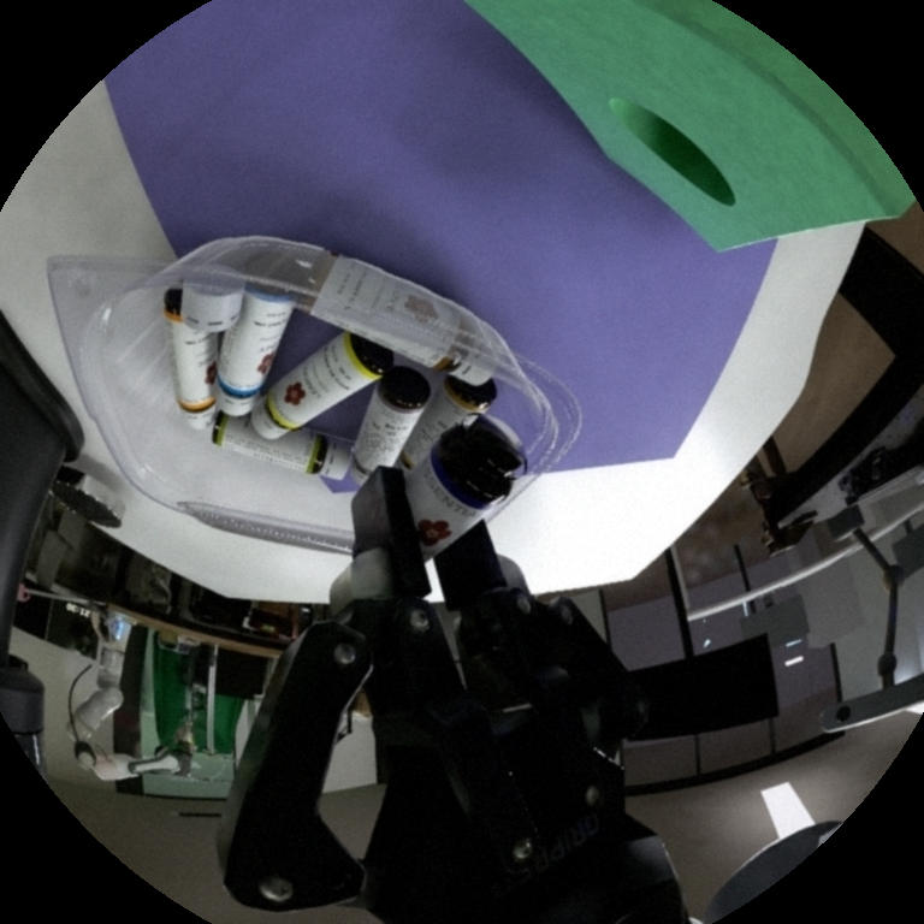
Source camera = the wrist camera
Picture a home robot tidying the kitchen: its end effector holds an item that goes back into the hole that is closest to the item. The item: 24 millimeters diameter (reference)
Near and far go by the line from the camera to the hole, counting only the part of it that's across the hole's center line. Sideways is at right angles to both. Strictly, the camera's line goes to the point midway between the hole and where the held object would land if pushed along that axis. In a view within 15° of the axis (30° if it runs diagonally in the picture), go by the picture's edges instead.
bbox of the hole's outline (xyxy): [609, 98, 735, 205]
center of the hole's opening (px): (673, 150)
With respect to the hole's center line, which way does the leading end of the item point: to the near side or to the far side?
far side
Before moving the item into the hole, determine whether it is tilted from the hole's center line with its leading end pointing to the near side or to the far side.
far side
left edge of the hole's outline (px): (609, 105)
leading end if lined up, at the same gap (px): (453, 410)
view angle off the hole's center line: 76 degrees
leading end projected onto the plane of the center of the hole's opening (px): (730, 210)
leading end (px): (501, 439)
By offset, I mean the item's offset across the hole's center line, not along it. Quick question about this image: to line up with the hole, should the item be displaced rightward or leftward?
It should be displaced leftward.
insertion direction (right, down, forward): [0.49, -0.51, -0.71]
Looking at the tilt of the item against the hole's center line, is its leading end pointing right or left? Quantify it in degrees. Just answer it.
1 degree right
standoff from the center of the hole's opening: 7.15 cm
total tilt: 10 degrees
